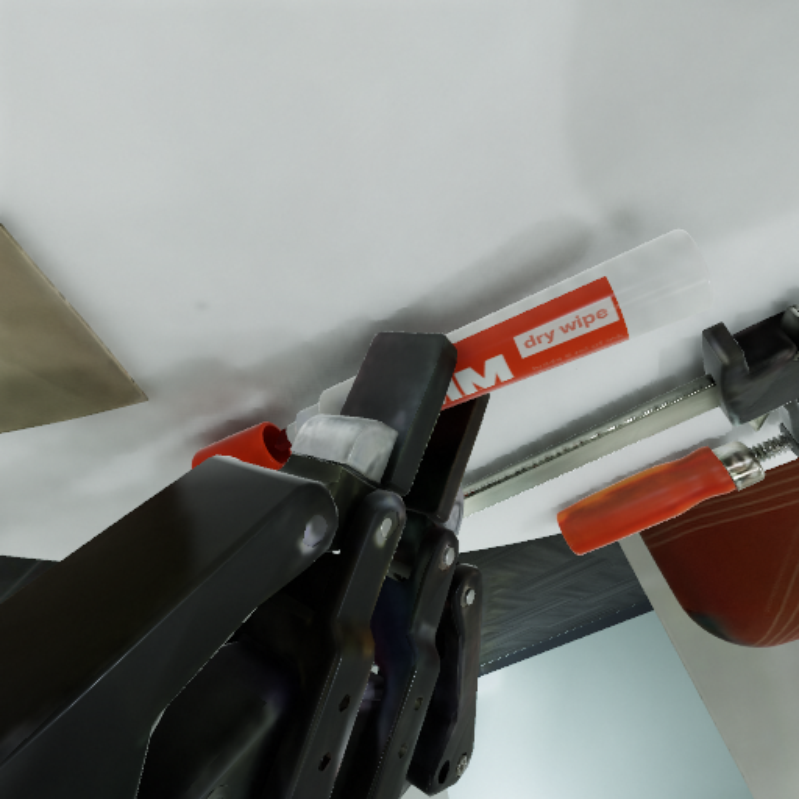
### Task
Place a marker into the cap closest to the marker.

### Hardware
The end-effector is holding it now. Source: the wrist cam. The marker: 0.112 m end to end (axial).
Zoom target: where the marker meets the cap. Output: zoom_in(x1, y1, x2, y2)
zoom_in(180, 390, 340, 550)
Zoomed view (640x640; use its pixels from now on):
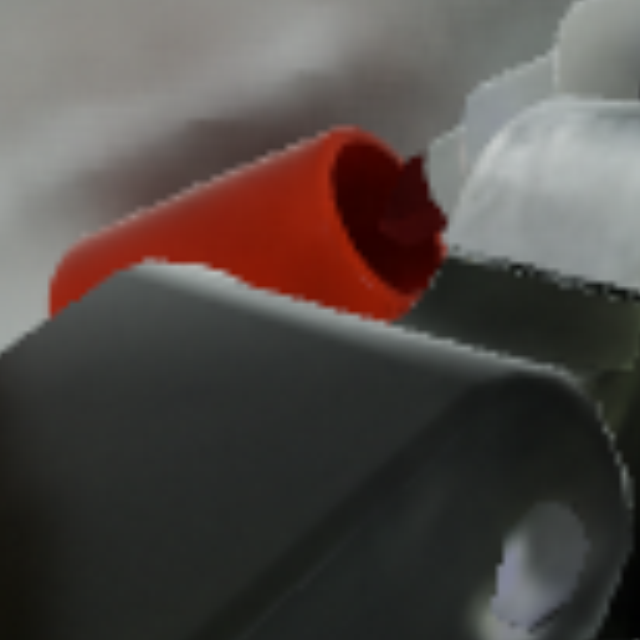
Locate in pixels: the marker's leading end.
[393, 219]
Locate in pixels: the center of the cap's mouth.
[387, 217]
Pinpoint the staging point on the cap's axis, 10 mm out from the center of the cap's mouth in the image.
[499, 158]
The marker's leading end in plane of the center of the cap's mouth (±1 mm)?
Yes
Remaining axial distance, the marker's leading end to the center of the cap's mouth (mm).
0.4 mm
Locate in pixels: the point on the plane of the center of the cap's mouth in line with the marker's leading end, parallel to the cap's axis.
[388, 222]
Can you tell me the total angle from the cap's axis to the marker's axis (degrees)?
7°
